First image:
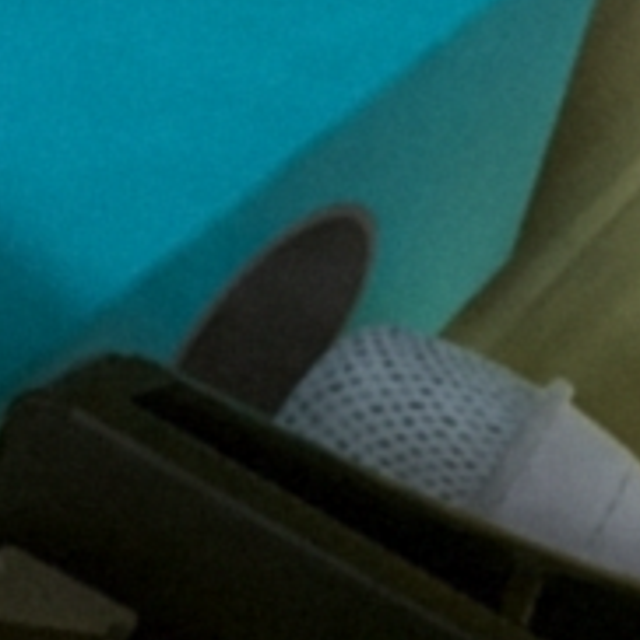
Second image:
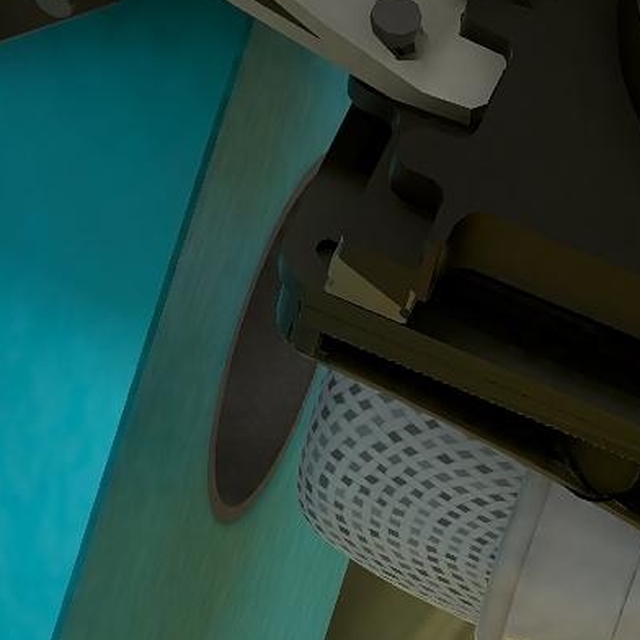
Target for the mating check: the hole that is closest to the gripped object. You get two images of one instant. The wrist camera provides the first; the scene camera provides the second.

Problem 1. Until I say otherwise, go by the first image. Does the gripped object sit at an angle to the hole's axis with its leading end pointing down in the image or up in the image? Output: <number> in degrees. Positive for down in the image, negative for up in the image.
3
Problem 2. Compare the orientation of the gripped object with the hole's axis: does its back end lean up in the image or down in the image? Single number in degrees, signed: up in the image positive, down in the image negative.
3
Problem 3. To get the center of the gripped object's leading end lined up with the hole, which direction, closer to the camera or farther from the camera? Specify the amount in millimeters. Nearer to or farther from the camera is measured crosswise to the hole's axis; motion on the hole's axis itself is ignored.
Closer, 2 mm
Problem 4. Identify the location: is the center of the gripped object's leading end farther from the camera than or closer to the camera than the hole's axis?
Farther
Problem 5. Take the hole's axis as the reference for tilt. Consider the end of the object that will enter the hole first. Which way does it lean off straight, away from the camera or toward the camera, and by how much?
Toward the camera, 5°
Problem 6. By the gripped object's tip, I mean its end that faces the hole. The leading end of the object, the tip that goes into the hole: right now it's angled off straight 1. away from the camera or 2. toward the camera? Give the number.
2
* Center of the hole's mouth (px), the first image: (267, 350)
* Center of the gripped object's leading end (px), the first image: (296, 410)
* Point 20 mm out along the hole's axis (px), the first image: (376, 426)
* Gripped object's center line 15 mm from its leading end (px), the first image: (381, 463)
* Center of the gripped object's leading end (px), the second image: (328, 382)
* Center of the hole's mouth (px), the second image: (284, 337)
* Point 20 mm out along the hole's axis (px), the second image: (424, 381)
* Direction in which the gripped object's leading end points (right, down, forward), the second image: [-0.93, -0.35, 0.13]
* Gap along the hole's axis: 8 mm
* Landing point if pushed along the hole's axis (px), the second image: (269, 363)
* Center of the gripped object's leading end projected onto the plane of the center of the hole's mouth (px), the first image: (251, 378)
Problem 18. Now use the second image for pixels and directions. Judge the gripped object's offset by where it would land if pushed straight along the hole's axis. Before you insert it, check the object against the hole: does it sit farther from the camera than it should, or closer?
Closer
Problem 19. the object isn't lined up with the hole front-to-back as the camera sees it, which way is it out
forward, toward the camera
